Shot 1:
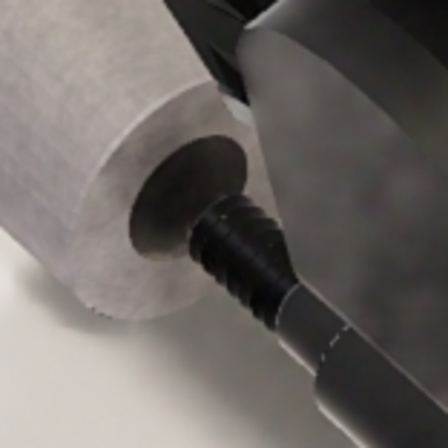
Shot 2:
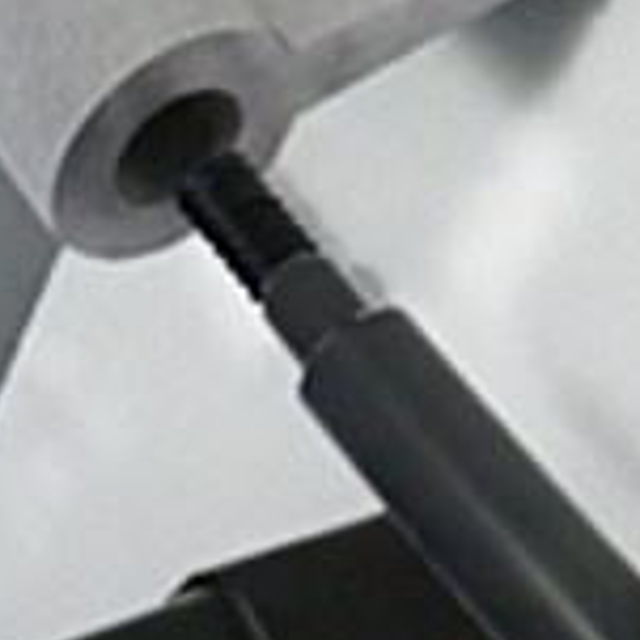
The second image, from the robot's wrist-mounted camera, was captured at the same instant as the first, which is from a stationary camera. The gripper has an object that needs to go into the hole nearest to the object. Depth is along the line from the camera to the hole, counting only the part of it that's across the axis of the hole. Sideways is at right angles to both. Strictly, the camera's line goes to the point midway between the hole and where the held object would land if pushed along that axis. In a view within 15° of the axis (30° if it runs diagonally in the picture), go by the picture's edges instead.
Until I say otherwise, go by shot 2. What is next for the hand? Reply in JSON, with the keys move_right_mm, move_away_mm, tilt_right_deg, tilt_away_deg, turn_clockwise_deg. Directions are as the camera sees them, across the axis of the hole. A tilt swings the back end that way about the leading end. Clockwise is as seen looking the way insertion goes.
{"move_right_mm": -0.4, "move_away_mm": -0.4, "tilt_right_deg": 1, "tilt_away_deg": 0, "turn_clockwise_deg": 0}
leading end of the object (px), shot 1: [207, 216]
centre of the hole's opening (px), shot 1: [188, 198]
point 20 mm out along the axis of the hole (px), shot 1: [314, 310]
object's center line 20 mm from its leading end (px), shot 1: [332, 330]
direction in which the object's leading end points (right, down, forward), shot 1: [-0.57, -0.56, 0.61]
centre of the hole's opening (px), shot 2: [179, 149]
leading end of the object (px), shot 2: [199, 167]
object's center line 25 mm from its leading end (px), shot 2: [352, 354]
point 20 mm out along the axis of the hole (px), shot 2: [298, 293]
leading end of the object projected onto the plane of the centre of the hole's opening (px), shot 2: [184, 148]
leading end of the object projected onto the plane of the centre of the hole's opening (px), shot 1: [190, 201]
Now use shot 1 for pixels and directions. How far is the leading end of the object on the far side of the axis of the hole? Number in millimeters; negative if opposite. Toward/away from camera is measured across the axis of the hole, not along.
0.6
